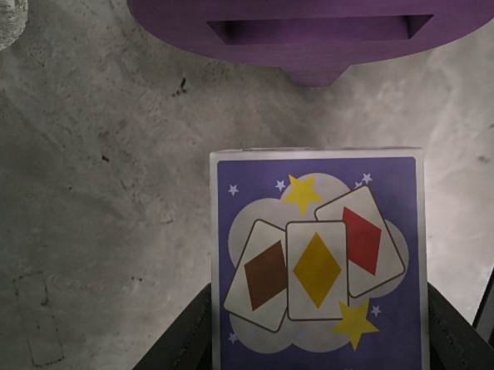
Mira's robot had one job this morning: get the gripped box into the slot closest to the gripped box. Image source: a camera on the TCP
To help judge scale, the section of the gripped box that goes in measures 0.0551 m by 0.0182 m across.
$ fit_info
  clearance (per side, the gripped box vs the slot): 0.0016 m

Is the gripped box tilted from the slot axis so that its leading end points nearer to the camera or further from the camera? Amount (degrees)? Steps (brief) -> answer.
If it were straight, the gripped box would be seen about 92° from end-on
It's seen about 92° from end-on
Its rear end leans 92 - 92 = 0°
Answer: 0°
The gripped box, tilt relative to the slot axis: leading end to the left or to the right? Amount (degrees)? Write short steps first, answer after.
Leading end at [315, 147]
50 mm back along its center line: [319, 326]
If it were straight, that would be at [321, 325]
The difference has a component of 2.3 px to the left
At about 3.57 px/mm, that's 2.3 / 3.57 = 0.6 mm
Its rear end leans asin(0.6 / 50) = 1° that way, so its leading end points to the right
Answer: 1° right
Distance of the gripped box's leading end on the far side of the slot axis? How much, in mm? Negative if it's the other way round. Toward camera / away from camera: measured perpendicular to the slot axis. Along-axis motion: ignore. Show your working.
Leading end at [315, 147], slot at [319, 31]
Gap along the axis ≈ 33.0 mm
Pushed straight in, it lands at [312, 31]
Its miss has a component of 0.4 px nearer to the camera
Scale that way ≈ 1.15 px/mm
Offset = 0.4 / 1.15 = 0.3 mm
Answer: -0.3
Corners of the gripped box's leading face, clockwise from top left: [208, 150], [226, 148], [404, 144], [424, 146]
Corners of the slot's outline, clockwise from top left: [204, 21], [435, 14], [409, 39], [226, 45]
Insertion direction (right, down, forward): [-0.03, -1.00, 0.02]
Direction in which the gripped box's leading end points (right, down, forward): [-0.02, -1.00, 0.02]
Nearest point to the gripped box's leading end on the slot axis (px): [323, 147]
